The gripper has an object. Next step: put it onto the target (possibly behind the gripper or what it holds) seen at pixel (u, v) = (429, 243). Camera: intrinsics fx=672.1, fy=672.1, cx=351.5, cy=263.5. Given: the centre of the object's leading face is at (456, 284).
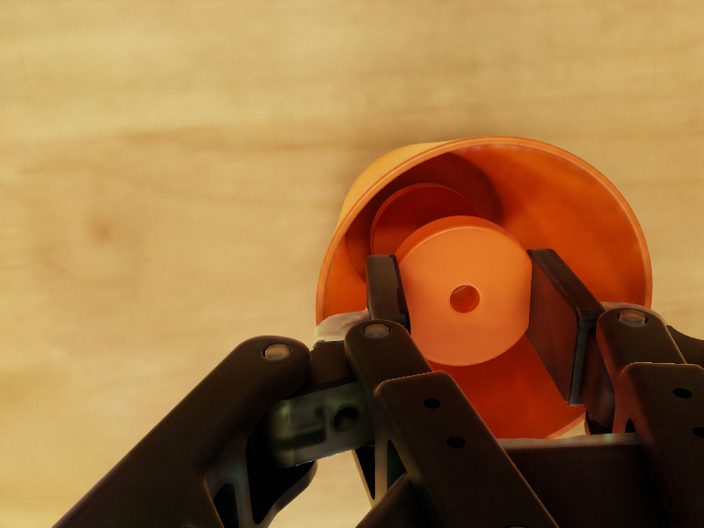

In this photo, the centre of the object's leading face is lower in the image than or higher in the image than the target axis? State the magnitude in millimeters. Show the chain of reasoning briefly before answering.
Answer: Leading end at (456, 284), target at (429, 243)
Gap along the axis ≈ 47.4 mm
Pushed straight on, it lands at (424, 240)
Its miss has a component of 3.0 px up in the image
Scale that way ≈ 2.99 px/mm
Offset = 3.0 / 2.99 = 1.0 mm
So: higher, 1.0 mm
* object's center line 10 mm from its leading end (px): (464, 298)
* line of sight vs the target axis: 17°
